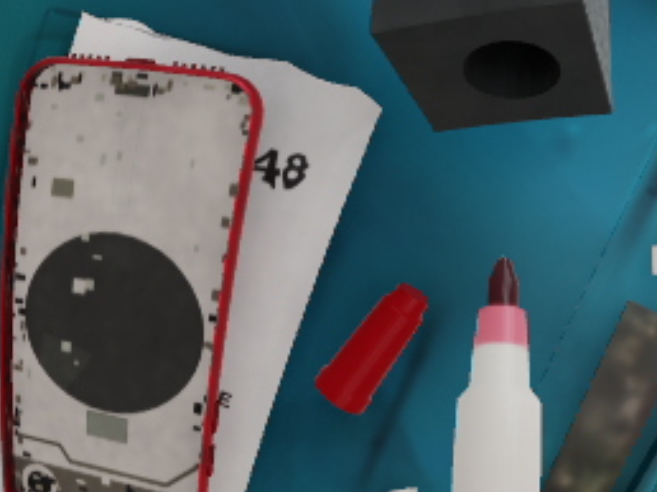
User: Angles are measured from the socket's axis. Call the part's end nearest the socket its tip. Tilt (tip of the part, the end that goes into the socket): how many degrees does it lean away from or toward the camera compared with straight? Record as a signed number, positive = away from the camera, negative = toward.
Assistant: -4°

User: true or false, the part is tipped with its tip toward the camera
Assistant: true

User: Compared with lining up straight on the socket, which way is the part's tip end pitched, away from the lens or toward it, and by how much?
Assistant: Toward the lens, 4°
